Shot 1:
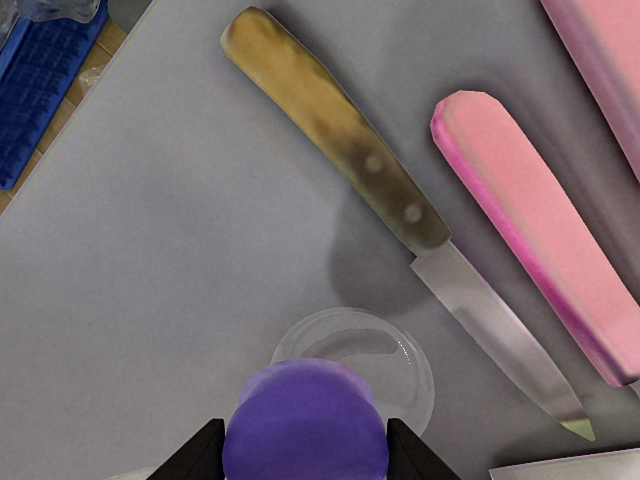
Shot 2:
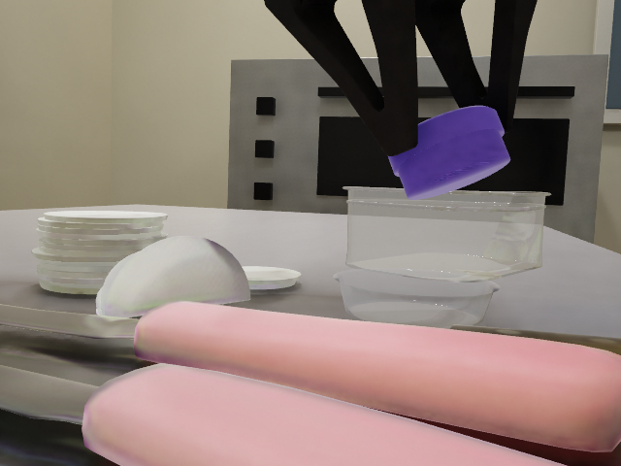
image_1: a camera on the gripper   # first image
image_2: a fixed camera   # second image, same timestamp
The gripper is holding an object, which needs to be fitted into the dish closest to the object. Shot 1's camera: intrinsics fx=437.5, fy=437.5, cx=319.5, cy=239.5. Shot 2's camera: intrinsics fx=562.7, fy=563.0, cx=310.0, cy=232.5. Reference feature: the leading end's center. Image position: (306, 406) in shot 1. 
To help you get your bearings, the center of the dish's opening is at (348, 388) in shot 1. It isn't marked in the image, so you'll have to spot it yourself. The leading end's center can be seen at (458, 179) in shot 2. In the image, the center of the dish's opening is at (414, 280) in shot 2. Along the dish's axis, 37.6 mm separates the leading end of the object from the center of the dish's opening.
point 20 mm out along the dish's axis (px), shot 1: (341, 416)
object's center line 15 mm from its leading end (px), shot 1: (305, 457)
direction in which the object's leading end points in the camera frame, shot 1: [-0.01, -0.49, 0.87]
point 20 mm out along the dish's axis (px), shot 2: (417, 226)
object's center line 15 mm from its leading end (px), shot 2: (443, 140)
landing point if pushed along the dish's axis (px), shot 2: (451, 285)
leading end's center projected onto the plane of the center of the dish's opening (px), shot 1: (328, 356)

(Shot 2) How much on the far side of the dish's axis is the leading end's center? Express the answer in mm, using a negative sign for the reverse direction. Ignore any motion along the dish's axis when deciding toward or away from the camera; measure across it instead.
-3.4

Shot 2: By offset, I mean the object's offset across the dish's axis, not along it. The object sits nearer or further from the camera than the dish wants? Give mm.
Nearer, 3.4 mm.

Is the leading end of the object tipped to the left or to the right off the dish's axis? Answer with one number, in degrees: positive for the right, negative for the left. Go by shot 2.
23

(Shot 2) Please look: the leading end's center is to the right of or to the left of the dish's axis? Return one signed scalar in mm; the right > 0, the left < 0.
13.2

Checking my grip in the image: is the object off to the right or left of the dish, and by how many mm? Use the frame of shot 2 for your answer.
Right, 13.2 mm

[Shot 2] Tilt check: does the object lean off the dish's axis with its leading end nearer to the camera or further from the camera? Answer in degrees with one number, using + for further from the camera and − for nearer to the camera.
-11

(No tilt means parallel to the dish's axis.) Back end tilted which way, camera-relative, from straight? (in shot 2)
Away from the camera.
